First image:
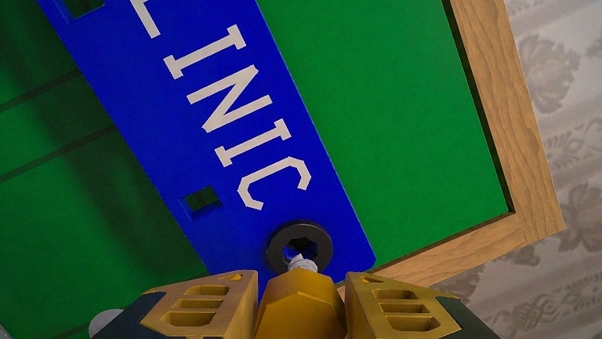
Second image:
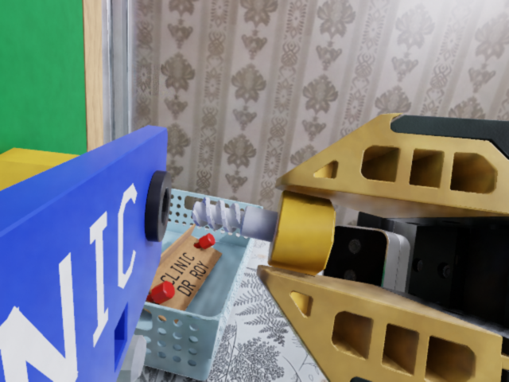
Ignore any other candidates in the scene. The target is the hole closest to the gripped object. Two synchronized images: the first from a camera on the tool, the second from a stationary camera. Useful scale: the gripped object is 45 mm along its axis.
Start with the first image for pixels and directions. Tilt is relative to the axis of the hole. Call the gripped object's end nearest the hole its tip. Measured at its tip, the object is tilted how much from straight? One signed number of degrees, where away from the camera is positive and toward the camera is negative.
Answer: +10.9°

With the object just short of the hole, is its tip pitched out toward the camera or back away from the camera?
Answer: Back away from the camera

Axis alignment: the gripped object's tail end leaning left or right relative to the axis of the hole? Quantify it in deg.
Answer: 5.1° left

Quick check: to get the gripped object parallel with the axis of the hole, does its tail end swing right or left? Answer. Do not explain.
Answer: right

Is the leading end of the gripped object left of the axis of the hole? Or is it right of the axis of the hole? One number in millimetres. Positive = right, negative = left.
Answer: -0.1
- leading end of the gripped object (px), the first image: (302, 266)
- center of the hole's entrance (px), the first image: (300, 253)
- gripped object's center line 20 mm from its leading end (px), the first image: (301, 293)
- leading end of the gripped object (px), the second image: (194, 209)
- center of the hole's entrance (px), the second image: (165, 206)
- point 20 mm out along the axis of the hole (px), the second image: (224, 212)
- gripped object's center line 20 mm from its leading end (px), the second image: (251, 222)
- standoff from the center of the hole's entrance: 9.7 mm
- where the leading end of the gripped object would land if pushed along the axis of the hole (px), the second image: (164, 207)
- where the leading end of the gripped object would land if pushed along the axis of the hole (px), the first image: (299, 251)

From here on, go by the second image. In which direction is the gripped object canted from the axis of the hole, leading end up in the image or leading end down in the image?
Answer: up

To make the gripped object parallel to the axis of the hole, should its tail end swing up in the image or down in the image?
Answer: up
